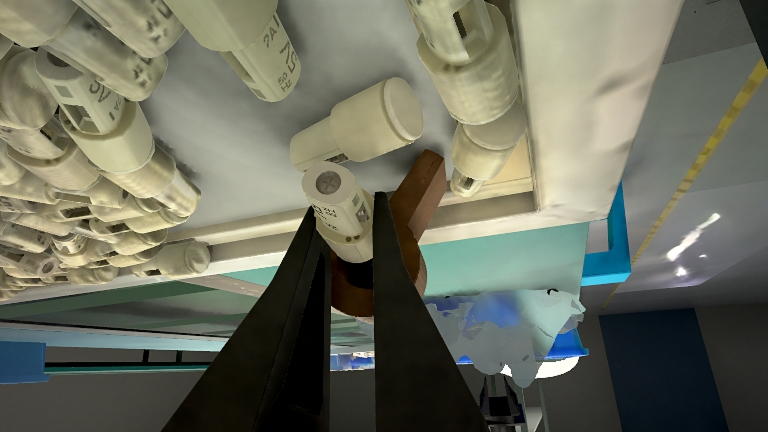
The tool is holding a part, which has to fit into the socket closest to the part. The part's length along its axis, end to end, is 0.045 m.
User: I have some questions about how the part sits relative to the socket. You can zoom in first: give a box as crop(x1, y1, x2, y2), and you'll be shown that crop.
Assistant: crop(270, 170, 430, 330)
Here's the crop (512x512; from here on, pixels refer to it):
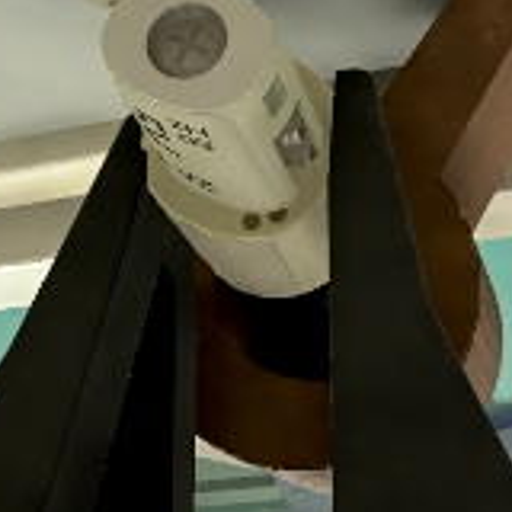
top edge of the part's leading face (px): (283, 135)
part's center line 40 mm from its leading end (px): (200, 65)
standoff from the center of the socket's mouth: 10.7 mm
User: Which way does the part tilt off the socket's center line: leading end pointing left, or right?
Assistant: left
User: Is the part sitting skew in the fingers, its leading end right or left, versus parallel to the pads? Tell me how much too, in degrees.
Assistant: 0 degrees
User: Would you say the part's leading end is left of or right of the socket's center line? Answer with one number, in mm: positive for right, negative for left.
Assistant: -0.2
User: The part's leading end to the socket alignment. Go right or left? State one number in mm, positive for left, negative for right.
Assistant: -0.2
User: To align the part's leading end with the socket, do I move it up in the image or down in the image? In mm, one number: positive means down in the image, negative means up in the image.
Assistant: 5.8
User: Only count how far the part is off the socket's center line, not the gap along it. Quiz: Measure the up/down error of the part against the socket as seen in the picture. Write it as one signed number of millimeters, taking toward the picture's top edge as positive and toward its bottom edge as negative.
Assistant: +5.8 mm
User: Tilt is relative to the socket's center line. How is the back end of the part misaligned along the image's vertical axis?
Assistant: Tilted up
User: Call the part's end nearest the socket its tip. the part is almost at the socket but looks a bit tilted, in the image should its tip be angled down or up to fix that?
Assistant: its tip should be angled up.
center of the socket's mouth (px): (303, 289)
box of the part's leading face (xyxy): [197, 135, 367, 299]
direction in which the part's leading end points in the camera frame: [0.11, 0.36, 0.93]
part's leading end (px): (281, 215)
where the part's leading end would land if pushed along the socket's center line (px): (302, 241)
